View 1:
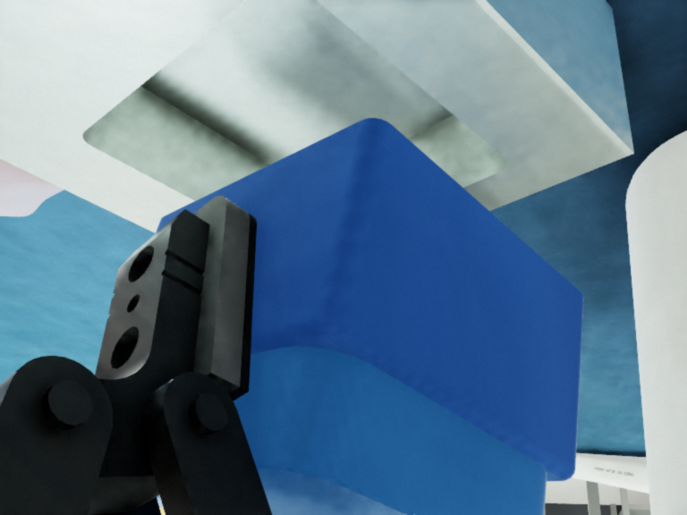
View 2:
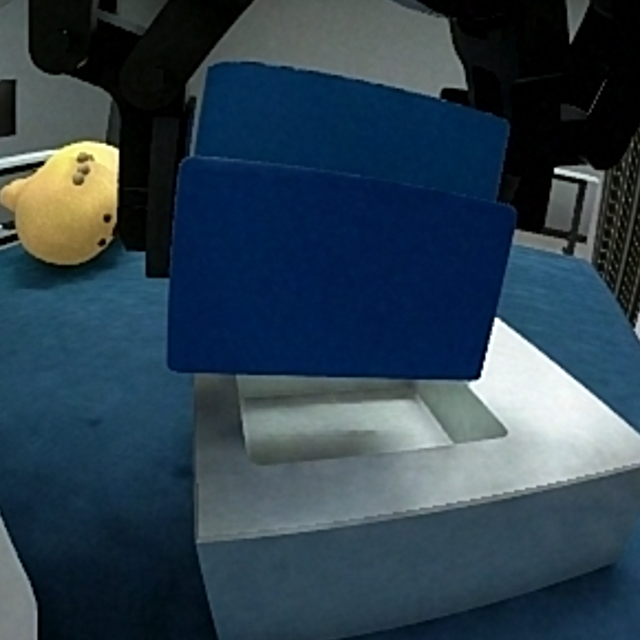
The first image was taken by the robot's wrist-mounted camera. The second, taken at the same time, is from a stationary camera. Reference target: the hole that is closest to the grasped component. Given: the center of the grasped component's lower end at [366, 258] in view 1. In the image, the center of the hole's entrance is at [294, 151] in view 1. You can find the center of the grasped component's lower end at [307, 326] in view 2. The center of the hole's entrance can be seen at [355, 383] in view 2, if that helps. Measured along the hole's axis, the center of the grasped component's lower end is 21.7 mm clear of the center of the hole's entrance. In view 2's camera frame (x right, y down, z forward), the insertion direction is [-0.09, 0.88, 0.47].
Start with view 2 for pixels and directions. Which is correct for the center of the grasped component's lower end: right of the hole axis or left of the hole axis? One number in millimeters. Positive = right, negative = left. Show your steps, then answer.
Leading end at [307, 326], hole at [355, 383]
Gap along the axis ≈ 21.7 mm
Pushed straight in, it lands at [304, 401]
Its miss has a component of 49.2 px left
Scale that way ≈ 3.6 px/mm
Offset = 49.2 / 3.6 = 13.7 mm
So: -13.7
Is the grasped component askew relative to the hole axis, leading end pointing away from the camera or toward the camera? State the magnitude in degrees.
Toward, 6°
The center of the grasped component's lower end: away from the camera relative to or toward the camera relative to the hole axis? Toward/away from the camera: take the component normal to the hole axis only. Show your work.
View 2: leading end at [307, 326], hole at [355, 383]
View 1: leading end at [366, 258], hole at [294, 151]
Let g be the gap along the axis, d the offset away from view 2's camera, and s the offset to the right in view 2
s ≈ -13.7 mm
In view 2 it looks 13.0 mm out along the axis: 0.88 g + 0.48 d + 0.03 s = 13.0
In view 1 it looks 17.6 mm across the axis (right is positive): -0.8 d - 0.6 s = 17.6
Solving: g = 21.6 mm, d = -11.7 mm
So: Toward
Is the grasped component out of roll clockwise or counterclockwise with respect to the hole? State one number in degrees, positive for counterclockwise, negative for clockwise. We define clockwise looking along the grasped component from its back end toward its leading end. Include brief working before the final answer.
Across its leading end, its midline runs from [174, 319] to [425, 333]
Matched to the hole, that would run from [174, 319] to [426, 333]
So it's rolled about 0°
So: 0
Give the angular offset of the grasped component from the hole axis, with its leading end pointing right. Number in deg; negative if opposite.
-4
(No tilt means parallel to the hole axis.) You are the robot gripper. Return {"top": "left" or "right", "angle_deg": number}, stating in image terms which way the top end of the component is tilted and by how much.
{"top": "right", "angle_deg": 4}
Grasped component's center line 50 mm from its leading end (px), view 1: [313, 501]
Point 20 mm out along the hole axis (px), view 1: [284, 231]
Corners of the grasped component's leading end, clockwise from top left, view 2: [181, 288], [385, 301], [485, 382], [165, 373]
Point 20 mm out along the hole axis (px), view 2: [360, 318]
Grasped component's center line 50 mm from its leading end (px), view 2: [337, 121]
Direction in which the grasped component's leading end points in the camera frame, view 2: [-0.16, 0.92, 0.36]
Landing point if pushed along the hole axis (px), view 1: [371, 172]
